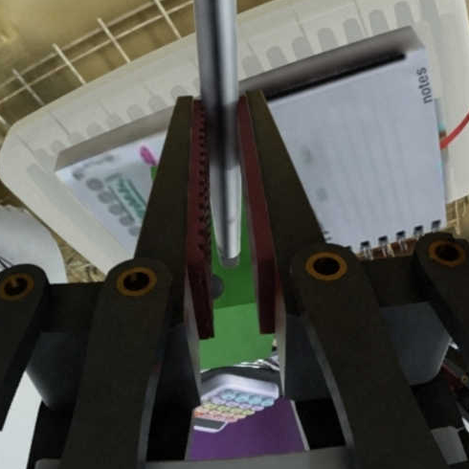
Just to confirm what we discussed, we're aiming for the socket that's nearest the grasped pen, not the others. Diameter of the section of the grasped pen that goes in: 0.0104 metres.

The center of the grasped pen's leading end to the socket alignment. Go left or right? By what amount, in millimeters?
9.1 mm left

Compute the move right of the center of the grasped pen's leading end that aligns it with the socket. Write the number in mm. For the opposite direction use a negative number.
-9.1

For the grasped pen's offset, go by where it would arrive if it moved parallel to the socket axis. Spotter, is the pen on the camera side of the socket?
Yes

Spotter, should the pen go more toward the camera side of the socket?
No

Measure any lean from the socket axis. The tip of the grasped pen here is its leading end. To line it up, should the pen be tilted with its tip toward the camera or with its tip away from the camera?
Tilt it 2° with its tip away from the camera.

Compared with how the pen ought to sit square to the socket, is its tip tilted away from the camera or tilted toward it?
Toward it

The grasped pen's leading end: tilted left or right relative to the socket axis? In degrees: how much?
4° right

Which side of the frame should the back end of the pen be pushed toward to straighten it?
Right
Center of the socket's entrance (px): [207, 286]
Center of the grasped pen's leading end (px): [229, 261]
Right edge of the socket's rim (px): [222, 286]
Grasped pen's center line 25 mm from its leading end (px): [226, 217]
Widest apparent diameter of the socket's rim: 30 px
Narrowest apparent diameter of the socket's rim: 25 px
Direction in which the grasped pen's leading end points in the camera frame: [0.01, 0.71, 0.71]

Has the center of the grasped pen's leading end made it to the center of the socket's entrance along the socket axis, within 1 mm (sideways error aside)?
No
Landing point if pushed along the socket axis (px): [228, 294]
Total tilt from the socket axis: 4°
